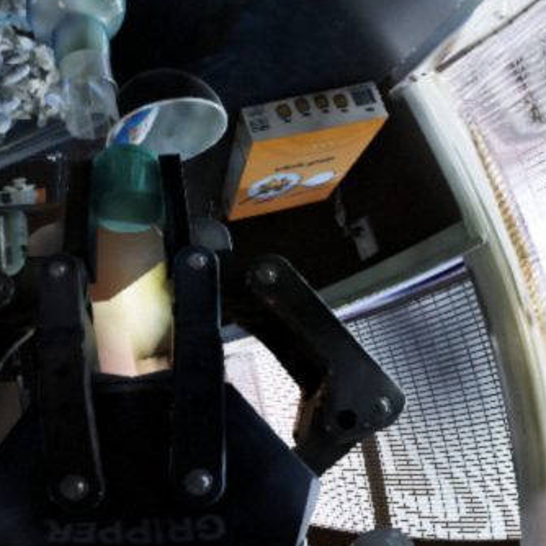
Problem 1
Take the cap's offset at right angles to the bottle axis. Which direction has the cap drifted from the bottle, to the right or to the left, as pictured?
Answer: It has drifted to the right.

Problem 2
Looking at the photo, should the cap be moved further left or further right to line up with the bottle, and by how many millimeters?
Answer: Further left, 9 mm

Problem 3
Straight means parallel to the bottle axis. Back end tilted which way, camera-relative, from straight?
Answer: Toward the camera.

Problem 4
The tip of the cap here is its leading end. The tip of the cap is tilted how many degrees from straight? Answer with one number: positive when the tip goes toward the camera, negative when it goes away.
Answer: -15°

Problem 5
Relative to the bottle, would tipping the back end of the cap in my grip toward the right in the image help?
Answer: Yes
